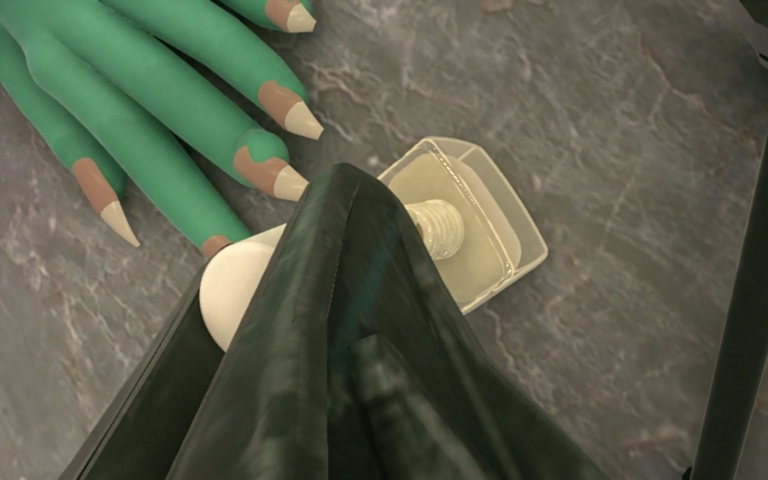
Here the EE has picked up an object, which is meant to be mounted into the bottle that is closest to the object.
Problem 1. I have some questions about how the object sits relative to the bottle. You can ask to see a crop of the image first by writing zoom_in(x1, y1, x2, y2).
zoom_in(360, 170, 470, 280)
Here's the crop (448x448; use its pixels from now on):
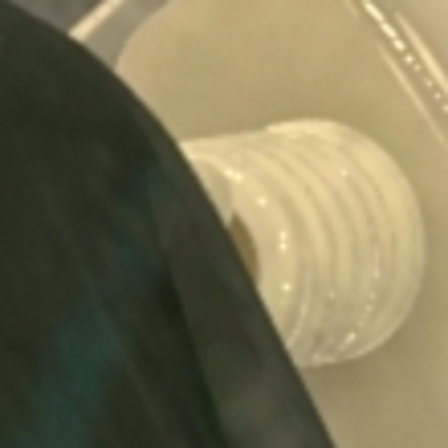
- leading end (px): (216, 197)
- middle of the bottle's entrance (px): (195, 266)
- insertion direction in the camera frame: [0.45, -0.07, 0.89]
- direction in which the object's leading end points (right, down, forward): [0.36, -0.21, 0.91]
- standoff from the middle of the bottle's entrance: 3.7 mm
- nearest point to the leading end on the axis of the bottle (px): (161, 271)
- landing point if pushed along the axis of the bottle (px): (249, 194)
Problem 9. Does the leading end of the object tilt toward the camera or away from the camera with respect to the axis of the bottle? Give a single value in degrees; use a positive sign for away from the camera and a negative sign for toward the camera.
5
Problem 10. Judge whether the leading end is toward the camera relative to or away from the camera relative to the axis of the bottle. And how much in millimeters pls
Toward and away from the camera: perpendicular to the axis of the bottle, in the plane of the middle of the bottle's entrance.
toward, 3.2 mm
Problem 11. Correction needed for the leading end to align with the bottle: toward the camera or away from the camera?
away
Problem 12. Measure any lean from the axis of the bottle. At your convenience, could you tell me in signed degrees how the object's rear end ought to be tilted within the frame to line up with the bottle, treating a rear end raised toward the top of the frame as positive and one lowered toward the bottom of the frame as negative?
+9°
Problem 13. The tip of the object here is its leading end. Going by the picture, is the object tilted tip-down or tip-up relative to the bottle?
tip-up
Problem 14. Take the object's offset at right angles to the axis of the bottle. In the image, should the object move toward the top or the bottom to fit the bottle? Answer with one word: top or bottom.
bottom
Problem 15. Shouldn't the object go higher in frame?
No
